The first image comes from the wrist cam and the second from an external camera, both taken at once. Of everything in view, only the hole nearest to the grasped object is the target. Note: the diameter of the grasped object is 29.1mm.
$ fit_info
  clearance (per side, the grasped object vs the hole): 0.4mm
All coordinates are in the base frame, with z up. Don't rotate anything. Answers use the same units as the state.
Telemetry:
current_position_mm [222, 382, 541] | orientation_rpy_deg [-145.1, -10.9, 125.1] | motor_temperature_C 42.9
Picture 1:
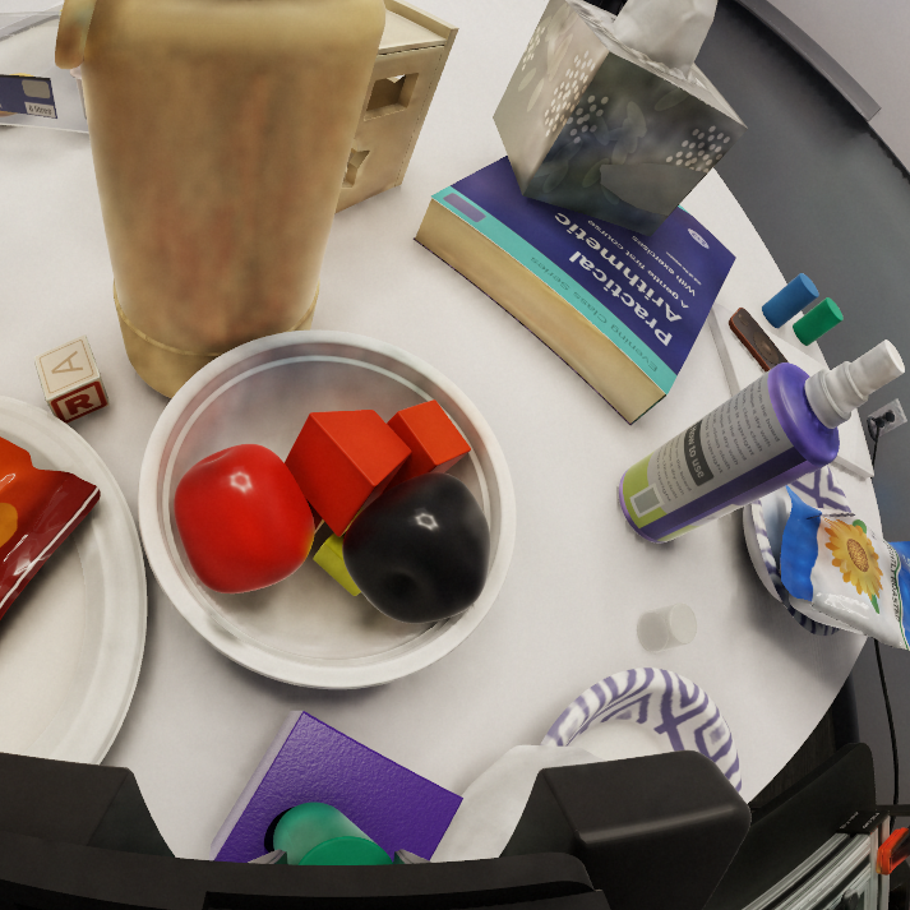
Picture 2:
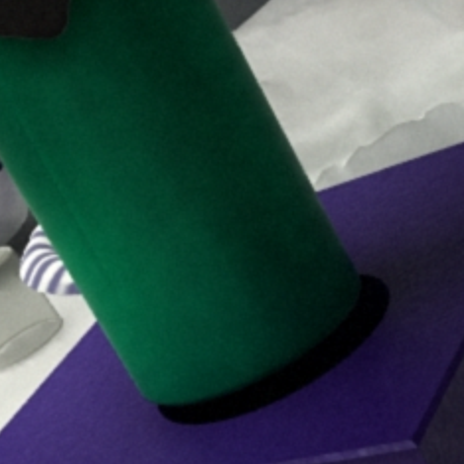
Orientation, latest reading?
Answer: [-145.1, -10.9, 125.1]

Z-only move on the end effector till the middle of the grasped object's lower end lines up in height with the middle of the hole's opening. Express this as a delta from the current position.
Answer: [0, 0, -1]
